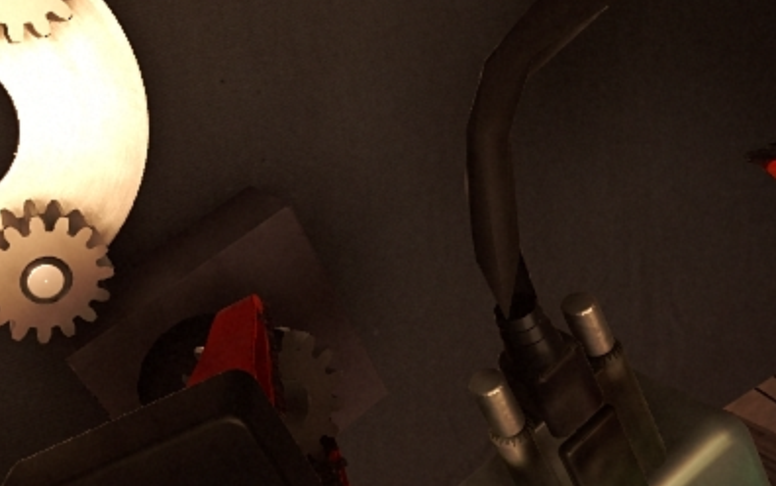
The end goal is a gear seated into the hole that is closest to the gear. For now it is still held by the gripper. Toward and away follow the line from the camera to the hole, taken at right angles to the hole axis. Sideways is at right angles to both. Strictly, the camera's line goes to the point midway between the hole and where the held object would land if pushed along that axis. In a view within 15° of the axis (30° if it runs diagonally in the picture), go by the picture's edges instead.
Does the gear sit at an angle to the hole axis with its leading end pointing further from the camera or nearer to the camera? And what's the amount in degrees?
Further, 4.9°
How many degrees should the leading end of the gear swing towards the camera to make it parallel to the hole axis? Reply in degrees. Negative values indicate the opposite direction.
4.9
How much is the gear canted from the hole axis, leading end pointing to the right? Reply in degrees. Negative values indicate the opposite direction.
-16.2
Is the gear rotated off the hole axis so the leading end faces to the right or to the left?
Left
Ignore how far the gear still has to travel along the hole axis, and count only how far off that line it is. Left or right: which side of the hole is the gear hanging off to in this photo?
right
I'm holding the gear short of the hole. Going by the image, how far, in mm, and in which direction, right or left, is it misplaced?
7 mm, right
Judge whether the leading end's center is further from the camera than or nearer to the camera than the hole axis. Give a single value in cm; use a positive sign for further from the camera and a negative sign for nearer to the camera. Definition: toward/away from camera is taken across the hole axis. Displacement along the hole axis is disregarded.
-0.6
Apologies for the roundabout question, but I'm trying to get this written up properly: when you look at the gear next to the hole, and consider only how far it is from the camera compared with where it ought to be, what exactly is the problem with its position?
It's too close to the camera
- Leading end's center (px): (240, 389)
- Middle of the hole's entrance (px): (203, 376)
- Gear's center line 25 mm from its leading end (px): (287, 407)
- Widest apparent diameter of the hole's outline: 137 px
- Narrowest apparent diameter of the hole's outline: 112 px
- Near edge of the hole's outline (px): (167, 329)
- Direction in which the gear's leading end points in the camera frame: [-0.58, 0.05, 0.82]
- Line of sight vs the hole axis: 32.2°
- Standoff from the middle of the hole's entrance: 2.9 cm
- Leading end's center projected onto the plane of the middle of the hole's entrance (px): (209, 351)
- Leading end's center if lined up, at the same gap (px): (233, 417)
